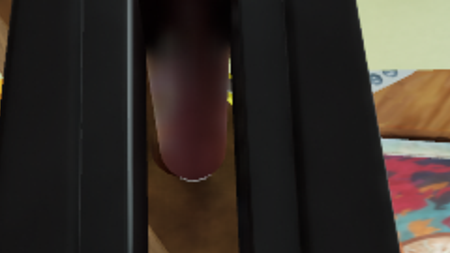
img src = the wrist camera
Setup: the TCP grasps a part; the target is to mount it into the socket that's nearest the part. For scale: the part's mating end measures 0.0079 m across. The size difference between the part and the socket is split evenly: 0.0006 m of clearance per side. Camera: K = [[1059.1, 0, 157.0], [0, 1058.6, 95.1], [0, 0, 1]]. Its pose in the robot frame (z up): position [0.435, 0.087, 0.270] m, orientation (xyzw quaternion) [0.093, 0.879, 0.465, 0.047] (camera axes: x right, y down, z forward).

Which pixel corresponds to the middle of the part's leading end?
(193, 159)

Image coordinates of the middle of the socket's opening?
(186, 146)

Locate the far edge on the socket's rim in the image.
(184, 116)

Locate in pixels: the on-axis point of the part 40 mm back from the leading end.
(186, 31)

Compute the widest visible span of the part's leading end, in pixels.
51 px

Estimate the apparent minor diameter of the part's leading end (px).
49 px

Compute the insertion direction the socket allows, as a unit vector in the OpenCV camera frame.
[0.05, 0.56, 0.83]

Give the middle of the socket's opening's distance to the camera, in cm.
13.7 cm

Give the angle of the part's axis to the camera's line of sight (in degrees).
16.7°

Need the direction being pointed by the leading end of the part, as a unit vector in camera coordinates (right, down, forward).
[0.05, 0.35, 0.94]

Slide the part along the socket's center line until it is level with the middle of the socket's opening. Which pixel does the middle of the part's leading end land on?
(194, 168)

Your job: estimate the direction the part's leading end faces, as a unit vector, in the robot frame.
[0.15, 0.96, -0.24]

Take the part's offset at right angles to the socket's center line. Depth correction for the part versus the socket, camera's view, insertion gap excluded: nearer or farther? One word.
farther

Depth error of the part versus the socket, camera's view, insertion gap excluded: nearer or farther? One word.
nearer

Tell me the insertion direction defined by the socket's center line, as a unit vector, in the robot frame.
[0.15, 0.99, 0.00]

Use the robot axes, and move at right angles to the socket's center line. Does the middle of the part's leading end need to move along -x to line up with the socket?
no

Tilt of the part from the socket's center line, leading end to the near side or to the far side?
far side
